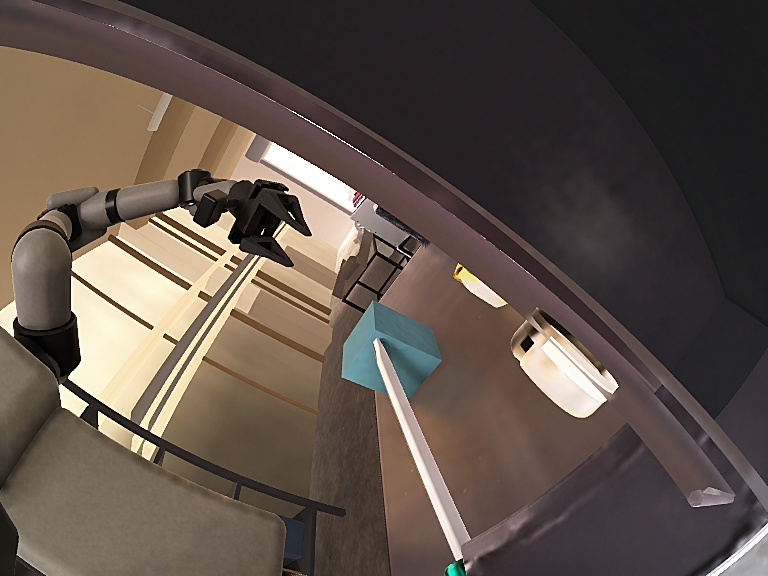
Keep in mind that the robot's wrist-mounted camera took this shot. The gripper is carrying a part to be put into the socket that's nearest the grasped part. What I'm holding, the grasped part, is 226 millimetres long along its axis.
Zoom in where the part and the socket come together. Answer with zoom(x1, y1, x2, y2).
zoom(310, 280, 410, 380)
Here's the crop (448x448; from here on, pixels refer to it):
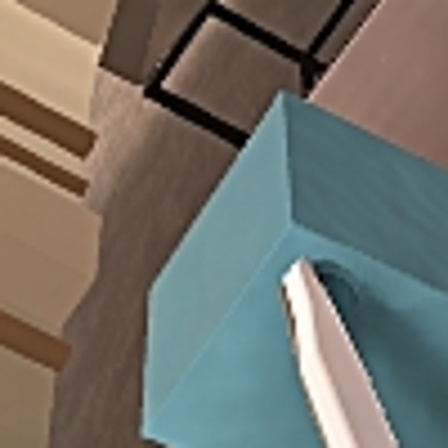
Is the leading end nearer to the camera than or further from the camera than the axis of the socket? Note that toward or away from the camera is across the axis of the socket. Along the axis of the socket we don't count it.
nearer
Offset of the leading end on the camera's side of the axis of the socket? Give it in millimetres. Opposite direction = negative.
8.9
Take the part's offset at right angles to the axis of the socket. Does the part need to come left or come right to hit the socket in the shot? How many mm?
Right, 3.5 mm
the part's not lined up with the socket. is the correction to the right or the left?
to the right
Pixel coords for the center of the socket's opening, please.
(320, 302)
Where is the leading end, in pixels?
(291, 272)
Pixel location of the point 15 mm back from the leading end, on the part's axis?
(316, 339)
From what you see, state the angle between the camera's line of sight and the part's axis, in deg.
36
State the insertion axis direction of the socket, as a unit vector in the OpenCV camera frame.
[-0.06, -0.45, 0.89]
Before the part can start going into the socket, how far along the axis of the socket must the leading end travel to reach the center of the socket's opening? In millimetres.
4.8 mm
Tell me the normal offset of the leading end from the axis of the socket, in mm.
9.6
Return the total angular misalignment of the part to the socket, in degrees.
9
